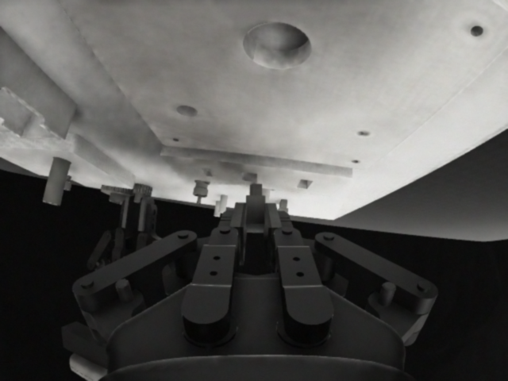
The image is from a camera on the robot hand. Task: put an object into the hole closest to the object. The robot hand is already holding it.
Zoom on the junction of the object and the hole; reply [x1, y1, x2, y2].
[190, 150, 290, 250]
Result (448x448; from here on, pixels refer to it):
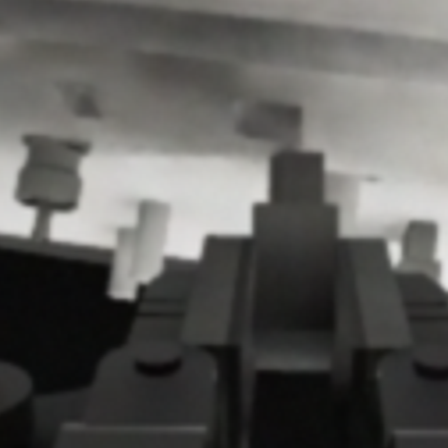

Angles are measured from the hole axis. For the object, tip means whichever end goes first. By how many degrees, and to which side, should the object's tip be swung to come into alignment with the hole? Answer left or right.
6 degrees, right

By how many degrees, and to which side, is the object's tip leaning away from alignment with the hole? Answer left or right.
6 degrees, left

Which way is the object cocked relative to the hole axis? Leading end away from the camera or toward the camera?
Away

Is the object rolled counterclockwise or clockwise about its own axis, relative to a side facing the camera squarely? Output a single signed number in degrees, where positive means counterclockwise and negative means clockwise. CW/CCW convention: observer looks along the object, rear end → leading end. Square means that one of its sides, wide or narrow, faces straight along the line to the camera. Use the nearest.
0
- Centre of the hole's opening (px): x=265, y=123
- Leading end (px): x=295, y=175
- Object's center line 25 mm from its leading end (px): x=293, y=339
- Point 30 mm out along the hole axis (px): x=238, y=323
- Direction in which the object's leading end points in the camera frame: [0.02, -0.92, 0.40]
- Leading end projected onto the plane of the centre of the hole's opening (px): x=302, y=127
